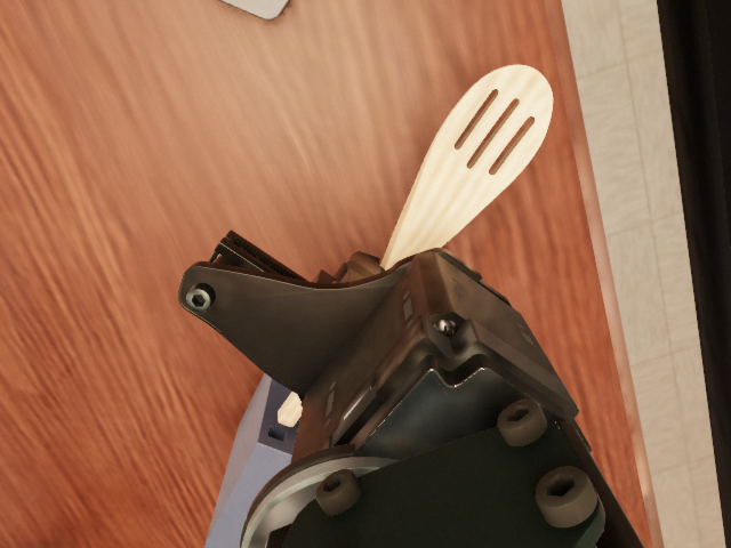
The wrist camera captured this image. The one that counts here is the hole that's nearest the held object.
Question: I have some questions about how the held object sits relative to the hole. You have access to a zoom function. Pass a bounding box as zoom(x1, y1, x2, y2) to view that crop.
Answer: zoom(230, 370, 350, 490)
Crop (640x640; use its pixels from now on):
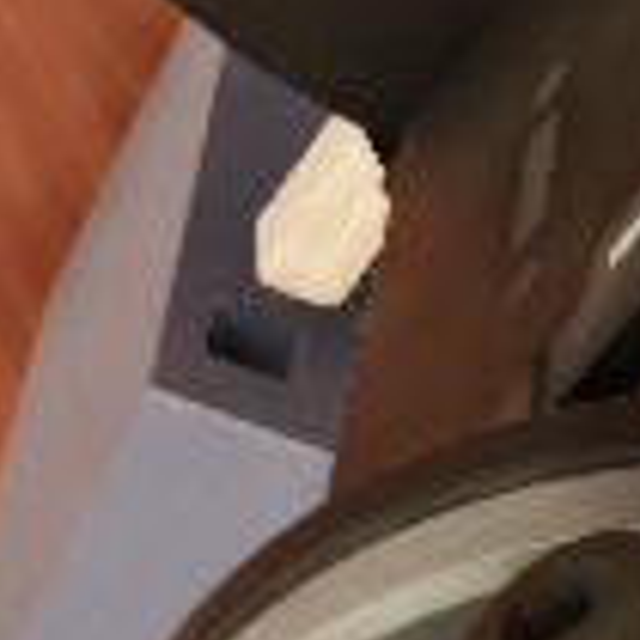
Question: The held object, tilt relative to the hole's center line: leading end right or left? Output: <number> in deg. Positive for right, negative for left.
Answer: -7.2
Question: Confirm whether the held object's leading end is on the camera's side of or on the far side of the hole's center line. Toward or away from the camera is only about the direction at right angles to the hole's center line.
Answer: far side
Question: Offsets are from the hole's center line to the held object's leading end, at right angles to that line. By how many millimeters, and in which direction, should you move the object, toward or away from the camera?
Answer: 4.3 mm toward the camera
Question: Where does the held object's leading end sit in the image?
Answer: [292, 269]
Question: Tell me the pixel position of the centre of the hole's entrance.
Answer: [259, 338]
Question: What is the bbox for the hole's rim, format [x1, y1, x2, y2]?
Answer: [205, 288, 311, 389]
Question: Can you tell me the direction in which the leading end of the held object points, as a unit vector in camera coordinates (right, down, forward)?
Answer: [-0.55, 0.78, 0.30]
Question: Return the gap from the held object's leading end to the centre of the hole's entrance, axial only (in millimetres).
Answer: 3.1
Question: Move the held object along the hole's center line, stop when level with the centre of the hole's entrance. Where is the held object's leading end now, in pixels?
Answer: [275, 303]
